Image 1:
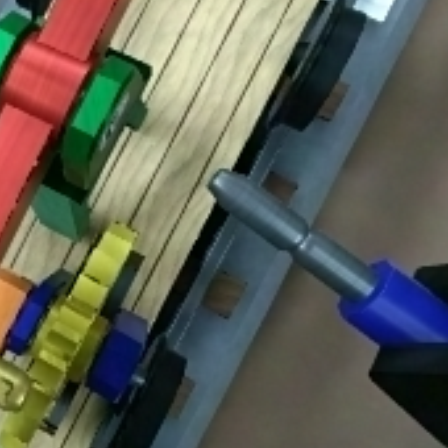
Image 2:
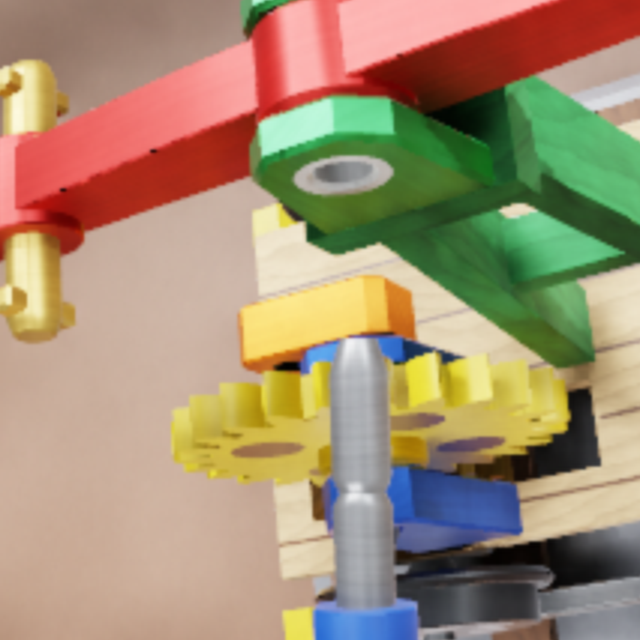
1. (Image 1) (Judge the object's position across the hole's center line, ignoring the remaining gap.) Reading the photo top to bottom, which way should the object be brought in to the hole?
Toward the top
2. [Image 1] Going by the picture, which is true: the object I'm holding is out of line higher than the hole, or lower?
lower
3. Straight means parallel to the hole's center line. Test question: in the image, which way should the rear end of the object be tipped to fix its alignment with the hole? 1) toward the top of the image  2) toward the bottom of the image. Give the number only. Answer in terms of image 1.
1
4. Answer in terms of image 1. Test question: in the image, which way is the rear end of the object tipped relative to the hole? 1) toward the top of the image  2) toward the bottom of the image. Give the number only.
2
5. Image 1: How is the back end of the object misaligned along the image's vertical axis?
Tilted down
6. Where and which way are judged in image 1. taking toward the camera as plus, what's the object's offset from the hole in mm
-1.4 mm
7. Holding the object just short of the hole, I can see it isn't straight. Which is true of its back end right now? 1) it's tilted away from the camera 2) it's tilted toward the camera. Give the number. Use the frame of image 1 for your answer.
1
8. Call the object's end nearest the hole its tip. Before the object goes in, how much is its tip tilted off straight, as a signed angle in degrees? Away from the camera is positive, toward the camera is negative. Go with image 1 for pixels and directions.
-8°
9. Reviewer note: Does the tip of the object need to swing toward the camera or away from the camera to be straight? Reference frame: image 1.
The tip needs to swing 8° away from the camera.
